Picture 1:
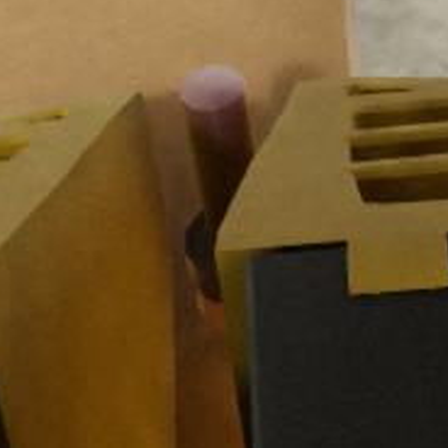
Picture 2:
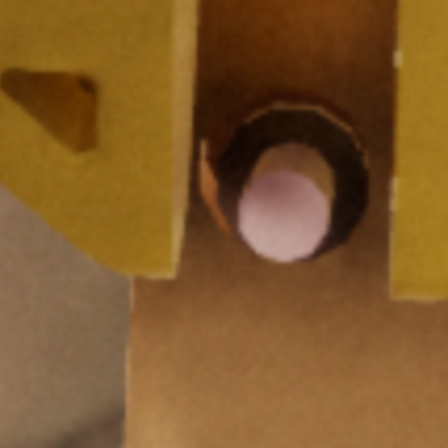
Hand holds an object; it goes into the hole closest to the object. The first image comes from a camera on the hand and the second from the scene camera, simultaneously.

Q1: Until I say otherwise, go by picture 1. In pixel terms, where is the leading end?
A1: (245, 263)
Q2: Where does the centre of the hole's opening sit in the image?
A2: (257, 287)
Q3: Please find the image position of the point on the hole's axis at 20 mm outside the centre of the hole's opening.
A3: (216, 90)
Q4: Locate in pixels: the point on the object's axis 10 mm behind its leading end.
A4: (226, 171)
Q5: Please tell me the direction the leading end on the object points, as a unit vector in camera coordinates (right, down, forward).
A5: [0.14, 0.76, 0.63]
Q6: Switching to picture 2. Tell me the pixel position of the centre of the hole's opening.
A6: (284, 170)
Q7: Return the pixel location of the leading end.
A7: (293, 179)
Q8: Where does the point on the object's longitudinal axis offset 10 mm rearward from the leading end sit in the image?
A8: (290, 199)
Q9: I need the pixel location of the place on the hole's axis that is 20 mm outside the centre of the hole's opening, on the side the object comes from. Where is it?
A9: (280, 228)
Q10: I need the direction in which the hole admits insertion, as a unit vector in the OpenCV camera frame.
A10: [-0.12, -0.18, 0.98]
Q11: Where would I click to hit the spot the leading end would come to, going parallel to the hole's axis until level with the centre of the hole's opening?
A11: (293, 172)
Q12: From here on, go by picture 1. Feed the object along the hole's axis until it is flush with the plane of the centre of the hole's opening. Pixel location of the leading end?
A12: (250, 288)
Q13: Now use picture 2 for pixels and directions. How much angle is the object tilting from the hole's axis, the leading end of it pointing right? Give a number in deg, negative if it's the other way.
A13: +0.4
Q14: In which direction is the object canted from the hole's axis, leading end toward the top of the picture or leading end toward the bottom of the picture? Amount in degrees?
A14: 2.5 deg down
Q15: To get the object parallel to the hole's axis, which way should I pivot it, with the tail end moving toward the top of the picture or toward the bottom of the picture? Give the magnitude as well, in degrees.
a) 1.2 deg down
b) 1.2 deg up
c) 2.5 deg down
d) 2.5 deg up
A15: c
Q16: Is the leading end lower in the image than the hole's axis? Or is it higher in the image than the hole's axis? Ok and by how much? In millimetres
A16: 0.1 mm lower
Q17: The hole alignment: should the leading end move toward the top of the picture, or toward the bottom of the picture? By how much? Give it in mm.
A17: 0.1 mm up
